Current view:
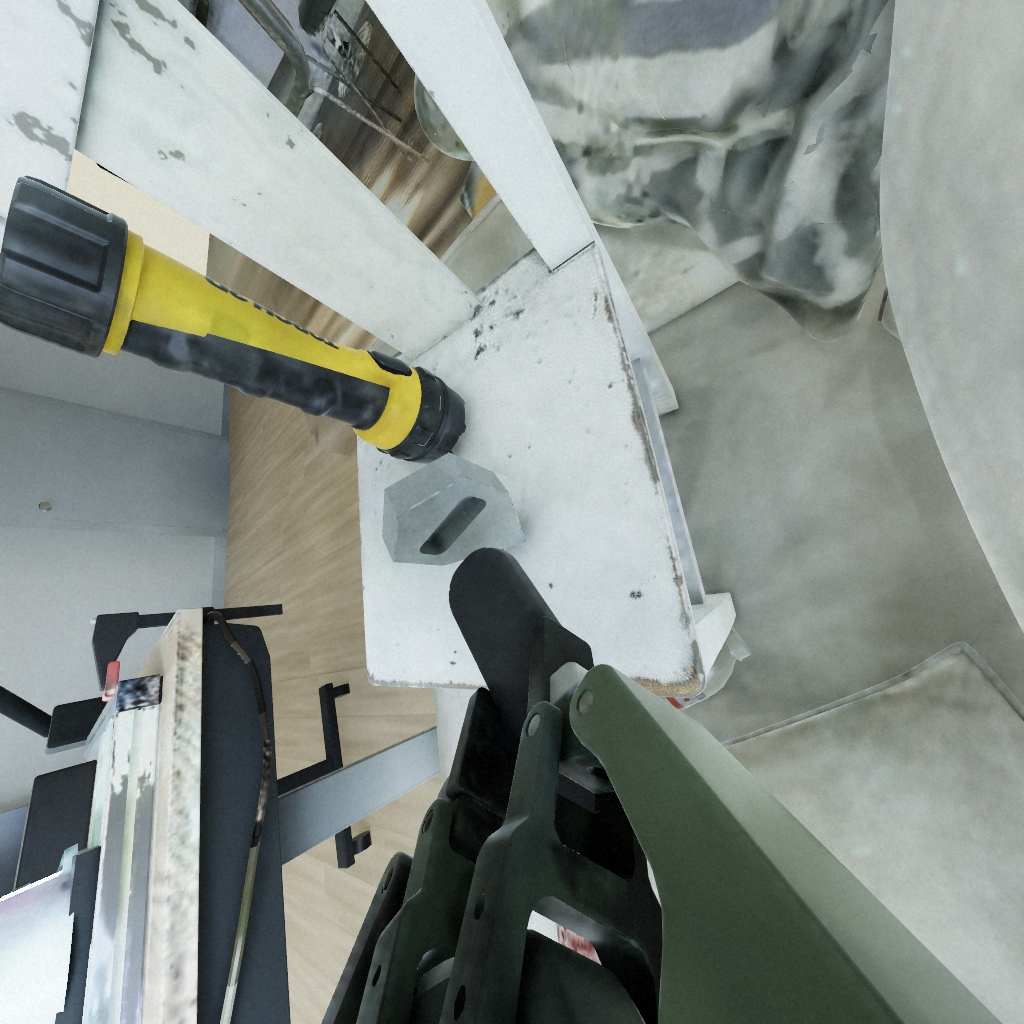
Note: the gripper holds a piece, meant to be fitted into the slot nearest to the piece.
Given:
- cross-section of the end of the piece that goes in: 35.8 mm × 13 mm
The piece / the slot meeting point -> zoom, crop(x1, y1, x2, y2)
crop(360, 450, 630, 720)
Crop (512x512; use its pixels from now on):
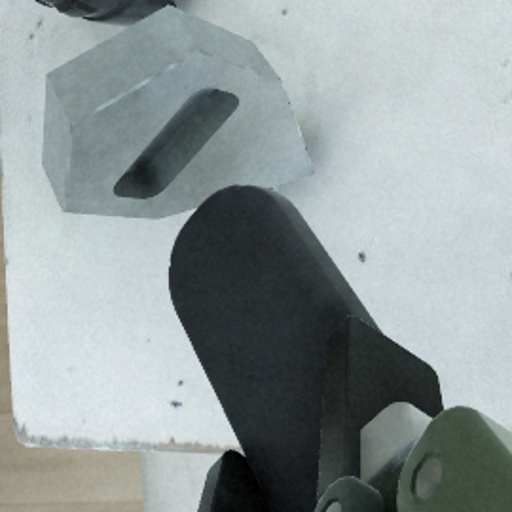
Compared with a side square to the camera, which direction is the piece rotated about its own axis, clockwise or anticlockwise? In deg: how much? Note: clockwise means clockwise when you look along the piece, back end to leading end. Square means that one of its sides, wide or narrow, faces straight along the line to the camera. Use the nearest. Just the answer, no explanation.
33 degrees anticlockwise
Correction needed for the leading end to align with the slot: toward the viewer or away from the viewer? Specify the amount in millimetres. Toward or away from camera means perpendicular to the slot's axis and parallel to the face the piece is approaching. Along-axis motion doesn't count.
5.2 mm toward
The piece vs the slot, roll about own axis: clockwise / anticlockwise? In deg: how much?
1 degree anticlockwise
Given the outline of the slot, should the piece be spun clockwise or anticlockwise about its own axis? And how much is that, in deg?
1 degree clockwise
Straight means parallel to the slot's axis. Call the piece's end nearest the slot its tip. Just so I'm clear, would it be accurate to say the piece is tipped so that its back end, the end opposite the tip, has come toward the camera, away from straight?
Yes
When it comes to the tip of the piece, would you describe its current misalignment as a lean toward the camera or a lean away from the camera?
Away
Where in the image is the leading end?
[206, 211]
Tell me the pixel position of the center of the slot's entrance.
[176, 146]
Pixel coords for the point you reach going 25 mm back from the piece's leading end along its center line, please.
[253, 292]
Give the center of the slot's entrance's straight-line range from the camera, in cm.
17.3 cm
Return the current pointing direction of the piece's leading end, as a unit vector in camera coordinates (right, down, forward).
[-0.50, -0.66, 0.57]
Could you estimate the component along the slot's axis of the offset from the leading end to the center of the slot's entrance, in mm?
17.9
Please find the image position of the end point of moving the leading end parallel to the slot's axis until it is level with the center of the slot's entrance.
[176, 159]
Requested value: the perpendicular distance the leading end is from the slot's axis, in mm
5.5
